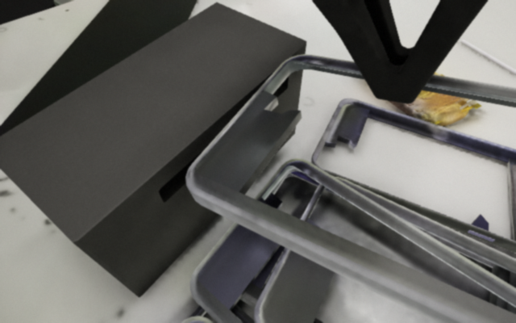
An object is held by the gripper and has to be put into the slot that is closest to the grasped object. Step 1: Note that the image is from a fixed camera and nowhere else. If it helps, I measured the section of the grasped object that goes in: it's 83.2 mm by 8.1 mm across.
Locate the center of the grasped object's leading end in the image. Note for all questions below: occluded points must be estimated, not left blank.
[243, 114]

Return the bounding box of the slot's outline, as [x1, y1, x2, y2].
[157, 73, 288, 203]

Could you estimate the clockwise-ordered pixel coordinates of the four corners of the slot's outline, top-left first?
[157, 190], [288, 73], [287, 88], [164, 203]

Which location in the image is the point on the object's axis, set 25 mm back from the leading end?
[297, 129]

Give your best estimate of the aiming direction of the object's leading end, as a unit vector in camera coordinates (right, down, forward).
[-0.82, -0.30, 0.49]

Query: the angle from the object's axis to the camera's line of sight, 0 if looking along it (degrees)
55.9

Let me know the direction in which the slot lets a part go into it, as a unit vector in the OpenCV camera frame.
[-0.79, -0.50, 0.37]

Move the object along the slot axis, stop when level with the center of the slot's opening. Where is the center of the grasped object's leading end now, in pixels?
[233, 108]

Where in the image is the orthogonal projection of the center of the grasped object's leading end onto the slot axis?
[242, 136]

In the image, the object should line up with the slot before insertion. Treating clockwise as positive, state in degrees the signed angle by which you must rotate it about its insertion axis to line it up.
+2.1°

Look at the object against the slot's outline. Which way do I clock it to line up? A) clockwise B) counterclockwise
A

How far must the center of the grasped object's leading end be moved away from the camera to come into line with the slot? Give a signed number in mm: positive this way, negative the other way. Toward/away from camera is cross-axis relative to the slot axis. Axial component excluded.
9.4

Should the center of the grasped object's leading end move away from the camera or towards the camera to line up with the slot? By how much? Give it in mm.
9.4 mm away

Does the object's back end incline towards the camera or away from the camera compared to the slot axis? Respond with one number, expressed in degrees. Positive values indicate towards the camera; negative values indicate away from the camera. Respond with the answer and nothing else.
7.3

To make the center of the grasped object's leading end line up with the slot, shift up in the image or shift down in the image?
Down

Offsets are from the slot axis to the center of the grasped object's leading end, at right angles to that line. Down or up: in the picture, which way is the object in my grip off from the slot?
up
